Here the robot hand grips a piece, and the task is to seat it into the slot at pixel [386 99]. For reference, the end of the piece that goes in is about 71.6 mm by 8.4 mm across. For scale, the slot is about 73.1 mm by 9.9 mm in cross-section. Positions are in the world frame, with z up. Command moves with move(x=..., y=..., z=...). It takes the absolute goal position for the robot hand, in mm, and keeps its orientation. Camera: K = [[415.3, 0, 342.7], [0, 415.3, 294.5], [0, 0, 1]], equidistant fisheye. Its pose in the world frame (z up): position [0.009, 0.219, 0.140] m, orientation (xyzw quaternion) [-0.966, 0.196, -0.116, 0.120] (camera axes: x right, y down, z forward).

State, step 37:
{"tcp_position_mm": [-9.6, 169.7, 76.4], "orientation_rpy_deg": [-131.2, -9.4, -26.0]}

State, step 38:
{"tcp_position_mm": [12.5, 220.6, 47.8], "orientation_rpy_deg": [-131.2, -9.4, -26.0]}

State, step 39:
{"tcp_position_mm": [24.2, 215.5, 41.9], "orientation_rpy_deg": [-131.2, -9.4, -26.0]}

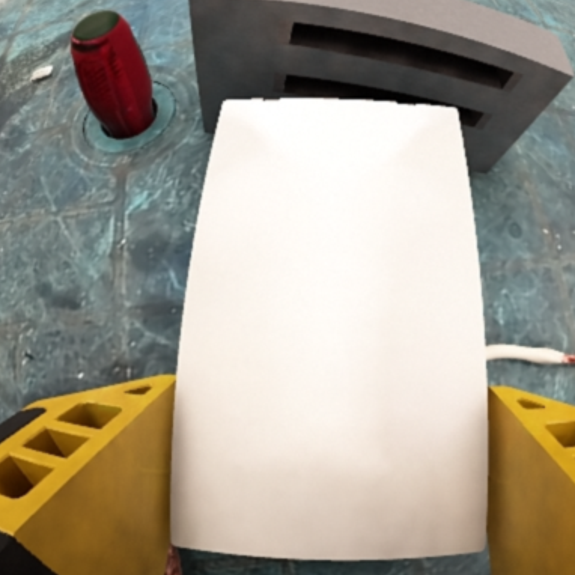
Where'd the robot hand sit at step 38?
[12.5, 220.6, 47.8]

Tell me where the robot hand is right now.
[24.2, 215.5, 41.9]
